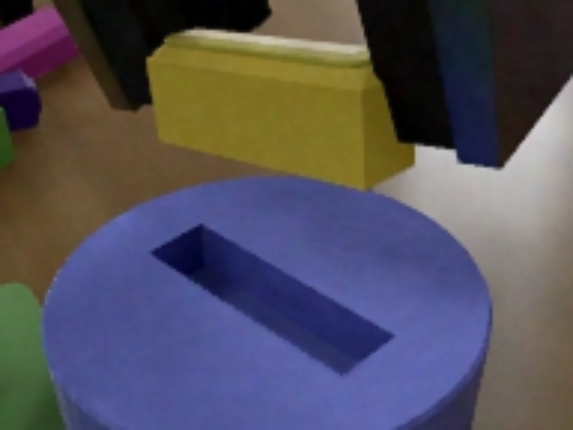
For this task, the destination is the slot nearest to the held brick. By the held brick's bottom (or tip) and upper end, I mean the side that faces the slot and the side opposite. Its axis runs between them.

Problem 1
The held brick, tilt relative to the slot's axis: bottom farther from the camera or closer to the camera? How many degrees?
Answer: Closer, 10.7°

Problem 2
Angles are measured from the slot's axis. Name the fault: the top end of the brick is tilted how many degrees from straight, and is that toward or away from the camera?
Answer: 10.7 degrees away from the camera

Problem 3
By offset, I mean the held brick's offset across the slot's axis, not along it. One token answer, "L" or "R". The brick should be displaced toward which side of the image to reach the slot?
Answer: L

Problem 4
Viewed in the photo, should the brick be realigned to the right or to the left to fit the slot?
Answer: Left

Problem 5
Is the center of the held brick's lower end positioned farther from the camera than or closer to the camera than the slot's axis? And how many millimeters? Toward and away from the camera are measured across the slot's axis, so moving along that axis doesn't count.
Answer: Farther, 5 mm

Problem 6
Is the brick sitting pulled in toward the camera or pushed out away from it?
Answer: Pushed out away from the camera, 5 mm.

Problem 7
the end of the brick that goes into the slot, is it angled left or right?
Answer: right

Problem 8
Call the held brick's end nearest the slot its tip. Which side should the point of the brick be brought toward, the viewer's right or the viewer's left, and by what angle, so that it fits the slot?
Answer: The viewer's left, 3.8°

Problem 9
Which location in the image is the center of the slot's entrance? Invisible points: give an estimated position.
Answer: (263, 291)

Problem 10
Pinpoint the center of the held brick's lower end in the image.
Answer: (276, 152)

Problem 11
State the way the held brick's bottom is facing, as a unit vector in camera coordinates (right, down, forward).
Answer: [0.11, 0.82, 0.56]

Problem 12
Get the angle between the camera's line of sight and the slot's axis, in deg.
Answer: 52.0°

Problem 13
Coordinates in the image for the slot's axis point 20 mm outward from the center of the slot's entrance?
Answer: (258, 138)

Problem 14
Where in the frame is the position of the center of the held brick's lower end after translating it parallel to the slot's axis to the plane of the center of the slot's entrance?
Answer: (278, 266)
